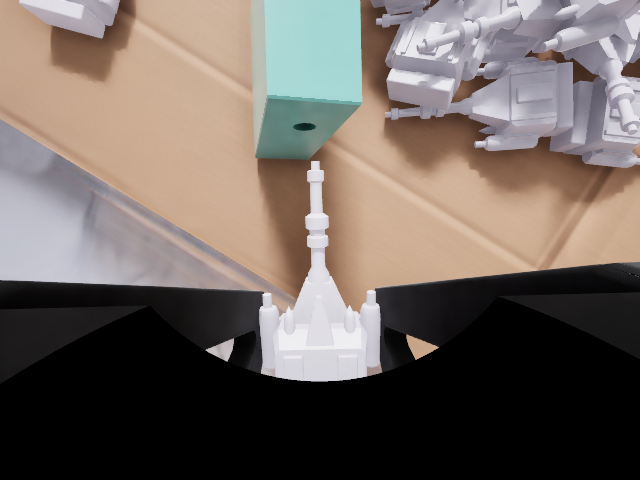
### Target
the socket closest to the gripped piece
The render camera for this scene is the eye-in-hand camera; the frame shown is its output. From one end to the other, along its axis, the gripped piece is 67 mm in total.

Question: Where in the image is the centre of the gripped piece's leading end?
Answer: x=315, y=161
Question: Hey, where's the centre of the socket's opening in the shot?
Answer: x=304, y=127
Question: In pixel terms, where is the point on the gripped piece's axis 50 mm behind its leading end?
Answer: x=320, y=336
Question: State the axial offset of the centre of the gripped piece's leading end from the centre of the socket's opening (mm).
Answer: 11.8 mm
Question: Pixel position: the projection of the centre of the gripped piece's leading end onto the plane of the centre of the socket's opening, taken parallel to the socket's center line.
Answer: x=313, y=115
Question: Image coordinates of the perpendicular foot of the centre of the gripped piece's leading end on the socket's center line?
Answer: x=305, y=168
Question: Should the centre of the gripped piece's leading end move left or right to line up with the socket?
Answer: left
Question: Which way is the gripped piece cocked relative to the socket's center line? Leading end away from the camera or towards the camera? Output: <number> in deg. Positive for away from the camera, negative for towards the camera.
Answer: -11
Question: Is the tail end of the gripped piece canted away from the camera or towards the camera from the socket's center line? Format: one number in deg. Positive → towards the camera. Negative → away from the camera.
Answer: -11
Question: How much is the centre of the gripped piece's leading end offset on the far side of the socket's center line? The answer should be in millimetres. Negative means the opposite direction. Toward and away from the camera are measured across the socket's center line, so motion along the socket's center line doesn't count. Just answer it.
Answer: -9.1
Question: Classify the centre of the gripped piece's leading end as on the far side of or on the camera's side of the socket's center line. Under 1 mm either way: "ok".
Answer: camera's side
